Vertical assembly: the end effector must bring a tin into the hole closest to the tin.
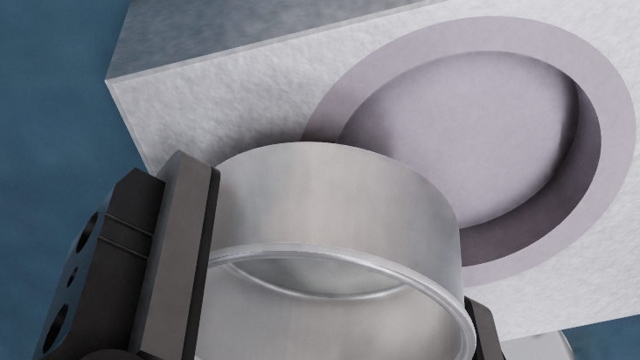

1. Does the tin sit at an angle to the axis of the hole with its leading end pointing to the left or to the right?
Right
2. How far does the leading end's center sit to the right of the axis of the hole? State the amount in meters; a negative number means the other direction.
-0.0269
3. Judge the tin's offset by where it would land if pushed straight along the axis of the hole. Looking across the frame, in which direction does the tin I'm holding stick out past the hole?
To the left.
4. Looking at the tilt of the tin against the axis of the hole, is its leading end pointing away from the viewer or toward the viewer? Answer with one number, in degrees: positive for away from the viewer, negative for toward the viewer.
-11
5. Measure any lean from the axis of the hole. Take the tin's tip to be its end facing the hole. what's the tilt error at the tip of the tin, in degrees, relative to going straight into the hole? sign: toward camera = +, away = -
+11°
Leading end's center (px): (322, 227)
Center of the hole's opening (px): (464, 171)
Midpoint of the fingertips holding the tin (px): (312, 280)
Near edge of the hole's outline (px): (445, 55)
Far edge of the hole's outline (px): (478, 264)
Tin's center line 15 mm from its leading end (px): (313, 303)
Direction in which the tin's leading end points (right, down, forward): [0.11, -0.75, 0.65]
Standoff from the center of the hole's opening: 0.0088 m
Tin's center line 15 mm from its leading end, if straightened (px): (329, 291)
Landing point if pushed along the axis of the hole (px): (319, 195)
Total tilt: 16 deg
